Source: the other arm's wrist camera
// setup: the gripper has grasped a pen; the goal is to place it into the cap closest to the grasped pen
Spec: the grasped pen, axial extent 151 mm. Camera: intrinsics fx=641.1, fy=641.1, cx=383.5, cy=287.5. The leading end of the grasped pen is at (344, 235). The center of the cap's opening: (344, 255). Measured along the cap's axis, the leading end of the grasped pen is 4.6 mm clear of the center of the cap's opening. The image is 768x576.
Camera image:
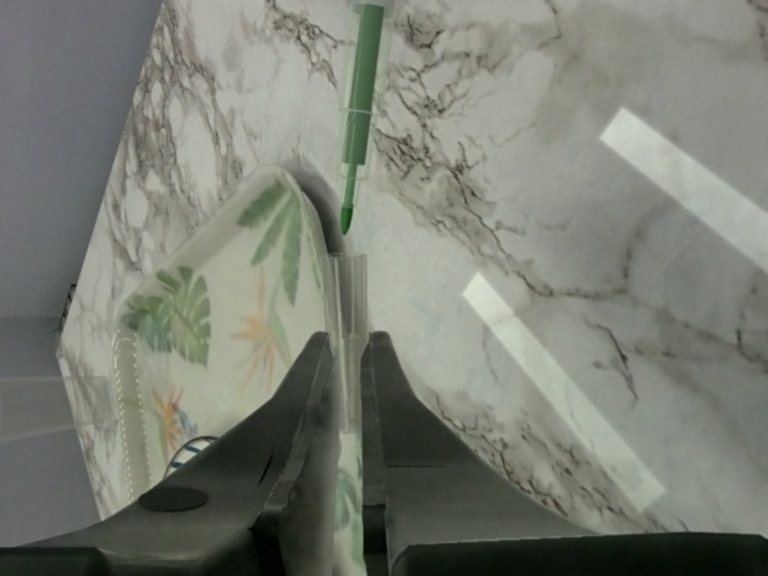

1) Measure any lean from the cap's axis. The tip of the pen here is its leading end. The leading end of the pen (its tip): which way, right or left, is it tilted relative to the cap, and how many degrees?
Left, 9°

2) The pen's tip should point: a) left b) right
b

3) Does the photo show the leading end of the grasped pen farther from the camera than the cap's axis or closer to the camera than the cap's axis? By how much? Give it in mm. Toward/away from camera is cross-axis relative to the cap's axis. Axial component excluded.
Hard to tell from this view: probably between 9 mm closer and 3 mm farther. I'd look again from closer, or from another side.

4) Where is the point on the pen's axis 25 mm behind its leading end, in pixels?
(358, 122)

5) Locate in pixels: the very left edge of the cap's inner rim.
(325, 255)

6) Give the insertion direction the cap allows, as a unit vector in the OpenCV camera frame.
[0.02, 0.99, 0.14]

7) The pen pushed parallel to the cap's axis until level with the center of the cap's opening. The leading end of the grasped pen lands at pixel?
(344, 255)

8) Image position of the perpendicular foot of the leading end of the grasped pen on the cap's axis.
(343, 235)

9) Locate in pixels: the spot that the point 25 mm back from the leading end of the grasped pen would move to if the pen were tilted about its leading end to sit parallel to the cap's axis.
(340, 121)

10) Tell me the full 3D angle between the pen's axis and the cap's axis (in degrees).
9
